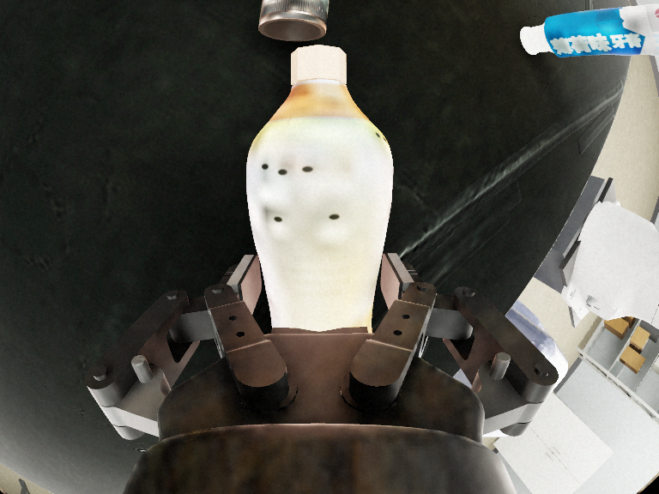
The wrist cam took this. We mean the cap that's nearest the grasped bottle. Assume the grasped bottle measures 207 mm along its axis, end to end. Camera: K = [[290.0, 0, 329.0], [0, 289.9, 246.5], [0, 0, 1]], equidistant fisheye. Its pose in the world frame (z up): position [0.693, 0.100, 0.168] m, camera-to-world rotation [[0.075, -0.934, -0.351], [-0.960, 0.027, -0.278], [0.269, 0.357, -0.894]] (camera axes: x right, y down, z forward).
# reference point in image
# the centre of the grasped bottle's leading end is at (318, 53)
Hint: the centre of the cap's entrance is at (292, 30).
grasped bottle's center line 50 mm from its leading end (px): (319, 156)
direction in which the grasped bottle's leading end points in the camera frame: [0.00, -0.94, -0.35]
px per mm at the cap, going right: 2.2
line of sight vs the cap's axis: 69°
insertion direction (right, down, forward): [0.08, -0.93, -0.36]
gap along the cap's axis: 0.0104 m

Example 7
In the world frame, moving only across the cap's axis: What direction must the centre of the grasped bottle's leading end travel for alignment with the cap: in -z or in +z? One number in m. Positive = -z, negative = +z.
0.0010

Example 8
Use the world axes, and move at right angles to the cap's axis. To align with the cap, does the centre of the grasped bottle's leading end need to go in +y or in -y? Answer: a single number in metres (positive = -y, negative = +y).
-0.0130

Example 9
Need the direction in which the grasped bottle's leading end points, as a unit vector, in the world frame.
[1.00, 0.08, -0.02]

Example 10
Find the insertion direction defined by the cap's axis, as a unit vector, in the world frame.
[1.00, -0.01, 0.01]

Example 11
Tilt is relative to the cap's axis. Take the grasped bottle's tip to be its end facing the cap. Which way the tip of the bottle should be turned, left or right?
It should be turned to the right.

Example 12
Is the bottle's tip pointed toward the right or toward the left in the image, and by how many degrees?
Toward the left, 5°
